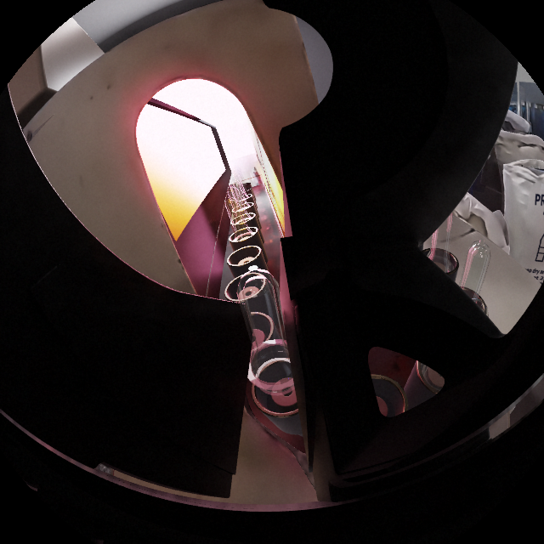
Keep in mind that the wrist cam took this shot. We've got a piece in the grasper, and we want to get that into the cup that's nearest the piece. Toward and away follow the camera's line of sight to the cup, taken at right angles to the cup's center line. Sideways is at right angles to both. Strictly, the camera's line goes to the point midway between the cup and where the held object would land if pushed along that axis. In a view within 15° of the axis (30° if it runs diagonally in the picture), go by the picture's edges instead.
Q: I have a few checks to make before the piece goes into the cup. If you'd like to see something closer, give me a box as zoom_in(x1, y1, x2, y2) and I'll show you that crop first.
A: zoom_in(150, 230, 360, 440)
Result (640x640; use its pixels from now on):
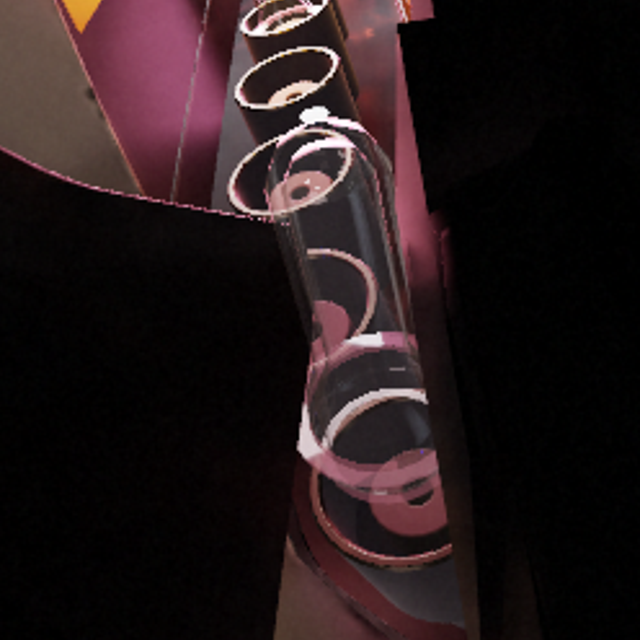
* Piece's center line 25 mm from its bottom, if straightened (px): (349, 369)
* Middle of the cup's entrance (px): (406, 472)
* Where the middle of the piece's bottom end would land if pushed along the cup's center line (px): (398, 458)
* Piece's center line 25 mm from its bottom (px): (370, 362)
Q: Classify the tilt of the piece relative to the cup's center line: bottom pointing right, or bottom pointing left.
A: Left
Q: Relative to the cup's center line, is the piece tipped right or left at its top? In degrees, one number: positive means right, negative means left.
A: 8
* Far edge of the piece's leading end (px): (363, 394)
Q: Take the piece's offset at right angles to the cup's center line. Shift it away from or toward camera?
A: Toward
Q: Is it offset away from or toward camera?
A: Away
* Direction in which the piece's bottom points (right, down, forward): [0.14, 0.83, 0.53]
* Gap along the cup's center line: 6 mm
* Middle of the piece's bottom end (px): (390, 443)
